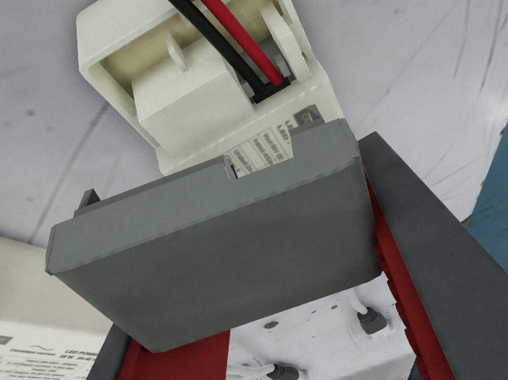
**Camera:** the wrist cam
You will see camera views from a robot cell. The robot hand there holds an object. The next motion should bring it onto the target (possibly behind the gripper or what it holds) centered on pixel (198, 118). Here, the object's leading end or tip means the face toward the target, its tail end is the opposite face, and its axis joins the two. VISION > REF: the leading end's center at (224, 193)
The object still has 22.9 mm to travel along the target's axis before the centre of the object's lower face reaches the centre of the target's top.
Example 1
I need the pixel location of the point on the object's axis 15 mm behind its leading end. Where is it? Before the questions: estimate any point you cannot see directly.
(237, 268)

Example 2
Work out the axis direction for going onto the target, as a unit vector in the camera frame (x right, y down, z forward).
[-0.30, -0.71, 0.63]

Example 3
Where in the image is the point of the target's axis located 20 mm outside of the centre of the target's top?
(222, 190)

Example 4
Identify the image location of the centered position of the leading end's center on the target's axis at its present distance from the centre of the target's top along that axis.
(226, 203)

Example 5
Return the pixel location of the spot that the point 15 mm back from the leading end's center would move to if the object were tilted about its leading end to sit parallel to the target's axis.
(250, 270)

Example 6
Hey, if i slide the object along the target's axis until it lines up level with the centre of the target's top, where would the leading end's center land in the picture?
(196, 107)

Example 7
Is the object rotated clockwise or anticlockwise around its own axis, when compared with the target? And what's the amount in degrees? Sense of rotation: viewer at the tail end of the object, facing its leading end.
clockwise, 8°

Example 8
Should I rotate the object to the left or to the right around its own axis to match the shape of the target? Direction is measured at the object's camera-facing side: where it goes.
left

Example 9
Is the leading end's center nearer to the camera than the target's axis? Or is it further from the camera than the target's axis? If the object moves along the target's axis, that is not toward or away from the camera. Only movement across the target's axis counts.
nearer

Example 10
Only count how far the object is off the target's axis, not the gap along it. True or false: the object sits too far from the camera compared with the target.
False

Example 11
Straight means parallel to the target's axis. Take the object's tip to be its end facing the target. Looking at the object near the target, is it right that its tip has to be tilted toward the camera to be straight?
Yes

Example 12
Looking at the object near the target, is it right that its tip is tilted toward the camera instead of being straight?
No

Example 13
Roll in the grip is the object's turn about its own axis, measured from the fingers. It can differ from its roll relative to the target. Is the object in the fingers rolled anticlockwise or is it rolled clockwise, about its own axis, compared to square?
clockwise
